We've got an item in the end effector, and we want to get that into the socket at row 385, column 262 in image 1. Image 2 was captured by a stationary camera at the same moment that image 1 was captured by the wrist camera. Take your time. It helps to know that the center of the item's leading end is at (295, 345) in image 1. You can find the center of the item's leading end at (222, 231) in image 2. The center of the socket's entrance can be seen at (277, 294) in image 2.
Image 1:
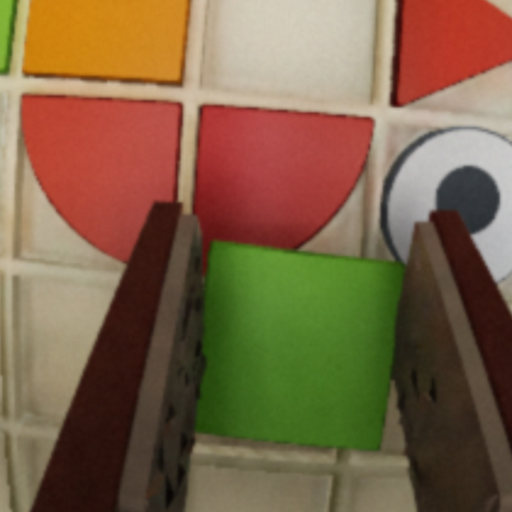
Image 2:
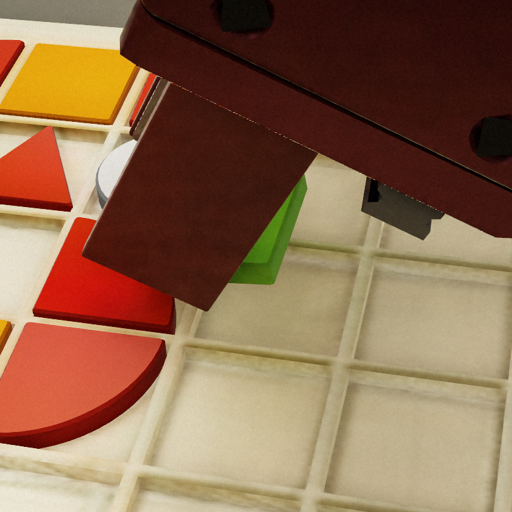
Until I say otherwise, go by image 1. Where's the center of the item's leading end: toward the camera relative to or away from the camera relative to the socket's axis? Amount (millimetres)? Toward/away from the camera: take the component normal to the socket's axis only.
toward, 10 mm
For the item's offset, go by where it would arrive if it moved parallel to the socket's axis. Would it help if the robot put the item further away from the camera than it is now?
Yes
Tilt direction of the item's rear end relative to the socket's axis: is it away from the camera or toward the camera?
toward
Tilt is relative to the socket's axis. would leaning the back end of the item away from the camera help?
yes
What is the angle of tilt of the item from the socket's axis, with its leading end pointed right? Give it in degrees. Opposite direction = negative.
-1
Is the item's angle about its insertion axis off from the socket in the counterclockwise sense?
No.
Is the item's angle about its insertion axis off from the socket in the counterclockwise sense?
No.
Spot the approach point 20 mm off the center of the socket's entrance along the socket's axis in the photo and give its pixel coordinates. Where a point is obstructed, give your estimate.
(260, 443)
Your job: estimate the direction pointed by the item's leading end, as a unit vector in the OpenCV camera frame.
[-0.01, 0.11, 0.99]
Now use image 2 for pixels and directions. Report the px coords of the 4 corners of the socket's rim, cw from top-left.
(222, 237), (362, 254), (338, 357), (187, 337)
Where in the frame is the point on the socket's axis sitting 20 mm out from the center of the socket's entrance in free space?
(273, 212)
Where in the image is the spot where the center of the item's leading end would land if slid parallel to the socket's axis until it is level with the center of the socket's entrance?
(225, 273)
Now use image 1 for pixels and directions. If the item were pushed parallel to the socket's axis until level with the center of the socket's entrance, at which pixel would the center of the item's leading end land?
(293, 324)
